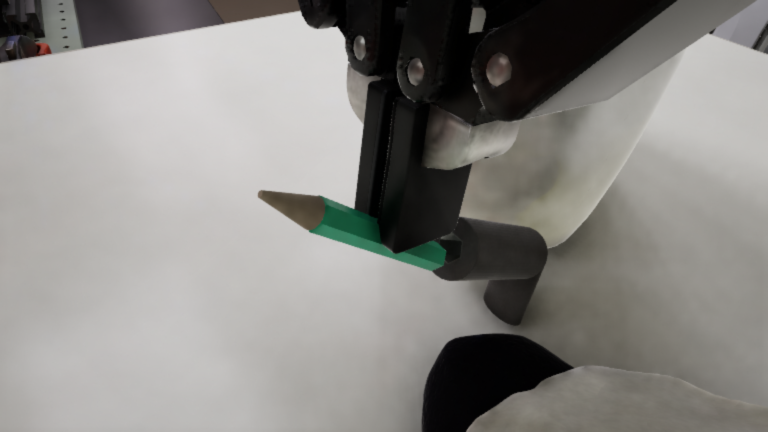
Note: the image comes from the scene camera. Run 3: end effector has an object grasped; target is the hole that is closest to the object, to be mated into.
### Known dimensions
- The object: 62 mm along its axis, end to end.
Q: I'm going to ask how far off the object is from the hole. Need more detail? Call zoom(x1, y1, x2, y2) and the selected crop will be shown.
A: zoom(380, 190, 480, 290)
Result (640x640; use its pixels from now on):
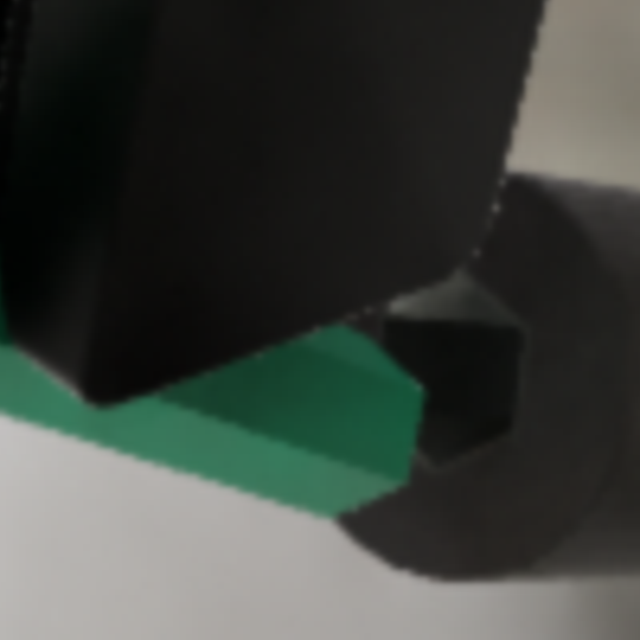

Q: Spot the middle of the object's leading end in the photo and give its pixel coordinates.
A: [354, 429]

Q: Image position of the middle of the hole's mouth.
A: [447, 371]

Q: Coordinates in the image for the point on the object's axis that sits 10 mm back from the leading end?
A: [225, 383]

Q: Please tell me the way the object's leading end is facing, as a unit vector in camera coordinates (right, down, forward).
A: [0.63, 0.26, 0.73]

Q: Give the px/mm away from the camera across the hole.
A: 17.9

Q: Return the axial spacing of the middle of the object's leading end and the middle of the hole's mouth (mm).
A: 8.1 mm

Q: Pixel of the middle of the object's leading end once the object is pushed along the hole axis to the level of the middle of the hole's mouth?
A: [453, 433]

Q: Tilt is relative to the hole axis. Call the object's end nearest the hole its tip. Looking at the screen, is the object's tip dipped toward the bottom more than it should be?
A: Yes

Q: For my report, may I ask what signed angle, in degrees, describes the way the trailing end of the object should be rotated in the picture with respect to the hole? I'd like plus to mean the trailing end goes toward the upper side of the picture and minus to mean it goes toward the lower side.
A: -10°

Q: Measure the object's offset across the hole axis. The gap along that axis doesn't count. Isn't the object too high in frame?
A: No

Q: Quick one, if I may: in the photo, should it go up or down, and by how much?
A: Up, 2.9 mm
